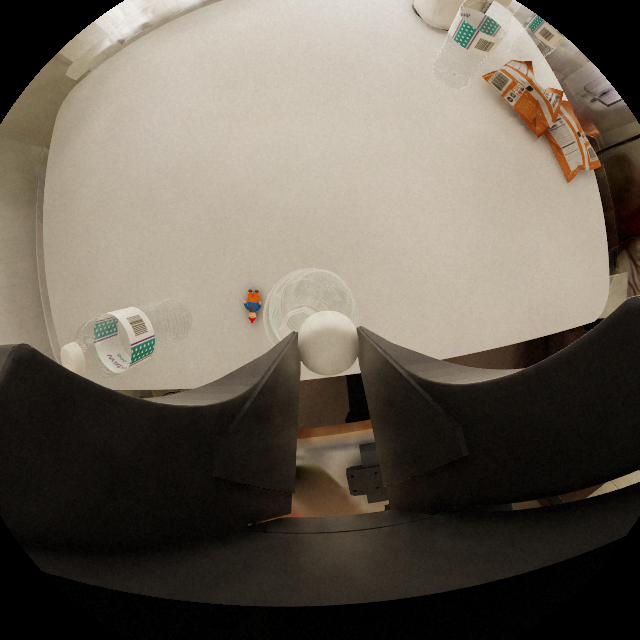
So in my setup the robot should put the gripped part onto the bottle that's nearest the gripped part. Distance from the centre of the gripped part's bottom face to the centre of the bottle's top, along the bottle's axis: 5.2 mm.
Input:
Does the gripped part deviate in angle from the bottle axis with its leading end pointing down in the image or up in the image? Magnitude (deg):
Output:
9° up
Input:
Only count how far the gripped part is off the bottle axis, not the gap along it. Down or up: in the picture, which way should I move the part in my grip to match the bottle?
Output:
up
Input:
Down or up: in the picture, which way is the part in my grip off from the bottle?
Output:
down
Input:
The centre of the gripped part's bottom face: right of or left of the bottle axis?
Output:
Right
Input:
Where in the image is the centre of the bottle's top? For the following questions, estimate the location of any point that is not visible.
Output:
(301, 332)
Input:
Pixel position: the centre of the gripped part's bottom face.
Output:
(327, 339)
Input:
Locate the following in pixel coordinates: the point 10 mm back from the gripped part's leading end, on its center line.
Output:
(328, 348)
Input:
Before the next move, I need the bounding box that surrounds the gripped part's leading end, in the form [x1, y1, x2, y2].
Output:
[298, 310, 357, 364]
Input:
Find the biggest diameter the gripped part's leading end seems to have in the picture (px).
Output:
60
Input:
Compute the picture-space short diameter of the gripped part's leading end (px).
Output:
54
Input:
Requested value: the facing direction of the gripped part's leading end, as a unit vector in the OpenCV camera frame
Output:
[-0.01, -0.35, 0.94]
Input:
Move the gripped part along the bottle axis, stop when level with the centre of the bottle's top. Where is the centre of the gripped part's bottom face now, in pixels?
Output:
(328, 336)
